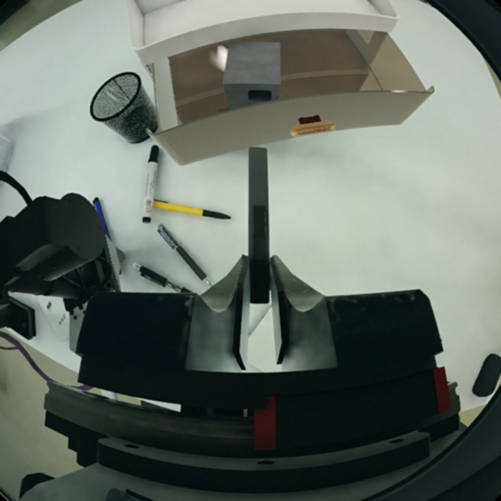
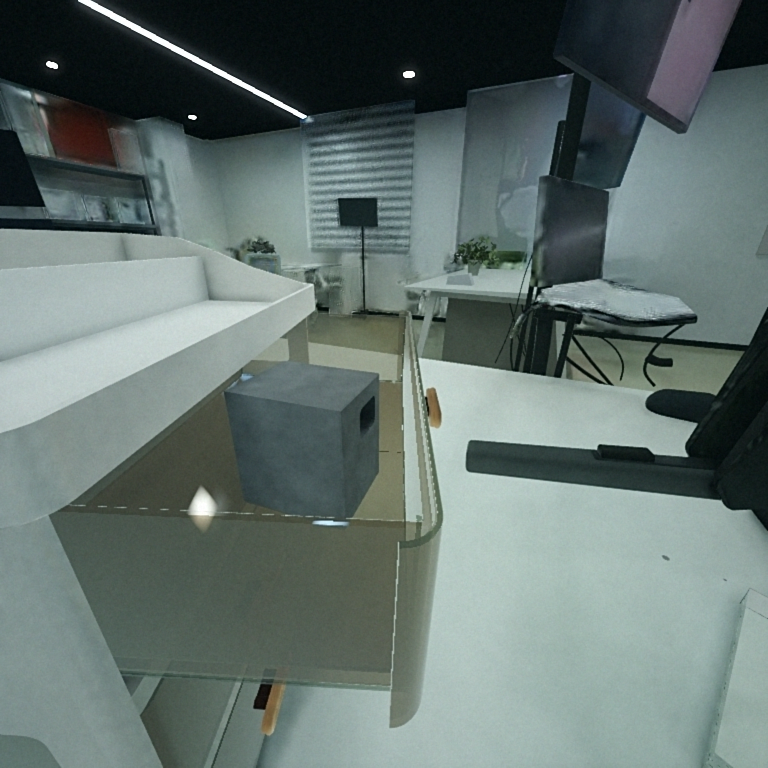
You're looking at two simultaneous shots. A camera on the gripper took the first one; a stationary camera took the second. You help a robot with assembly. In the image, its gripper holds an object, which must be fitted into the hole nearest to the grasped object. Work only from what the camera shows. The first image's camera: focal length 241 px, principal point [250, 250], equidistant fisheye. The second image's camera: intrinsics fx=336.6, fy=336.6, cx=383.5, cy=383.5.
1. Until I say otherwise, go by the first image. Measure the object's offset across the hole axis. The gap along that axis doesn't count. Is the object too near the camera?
No

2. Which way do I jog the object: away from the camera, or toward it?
toward

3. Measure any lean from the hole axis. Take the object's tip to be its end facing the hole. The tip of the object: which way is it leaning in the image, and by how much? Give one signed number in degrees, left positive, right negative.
3°

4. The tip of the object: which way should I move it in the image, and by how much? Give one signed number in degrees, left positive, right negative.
-3°

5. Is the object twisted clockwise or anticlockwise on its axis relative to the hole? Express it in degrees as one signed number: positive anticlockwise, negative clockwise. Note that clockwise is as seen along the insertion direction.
-7

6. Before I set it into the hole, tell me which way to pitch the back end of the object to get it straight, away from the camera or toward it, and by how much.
Away from the camera by 5°

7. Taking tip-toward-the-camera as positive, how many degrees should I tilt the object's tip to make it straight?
5 degrees

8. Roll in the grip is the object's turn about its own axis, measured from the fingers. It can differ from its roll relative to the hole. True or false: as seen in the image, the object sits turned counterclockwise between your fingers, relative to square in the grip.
False

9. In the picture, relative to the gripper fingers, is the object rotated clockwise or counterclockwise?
It's rotated clockwise.
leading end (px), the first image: [257, 149]
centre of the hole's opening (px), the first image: [259, 95]
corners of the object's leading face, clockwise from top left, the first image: [248, 145], [267, 146], [265, 152], [247, 152]
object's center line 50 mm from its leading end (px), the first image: [258, 216]
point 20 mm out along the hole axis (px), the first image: [258, 117]
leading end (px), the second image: [466, 455]
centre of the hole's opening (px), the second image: [367, 416]
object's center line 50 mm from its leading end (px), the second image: [610, 469]
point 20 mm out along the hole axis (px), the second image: [413, 424]
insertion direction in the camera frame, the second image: [-0.94, -0.13, 0.30]
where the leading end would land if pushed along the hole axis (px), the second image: [367, 436]
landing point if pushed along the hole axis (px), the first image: [259, 103]

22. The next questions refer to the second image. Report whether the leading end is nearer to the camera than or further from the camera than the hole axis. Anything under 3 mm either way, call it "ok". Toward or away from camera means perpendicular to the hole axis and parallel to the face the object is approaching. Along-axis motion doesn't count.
further

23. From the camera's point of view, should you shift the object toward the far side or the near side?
The near side
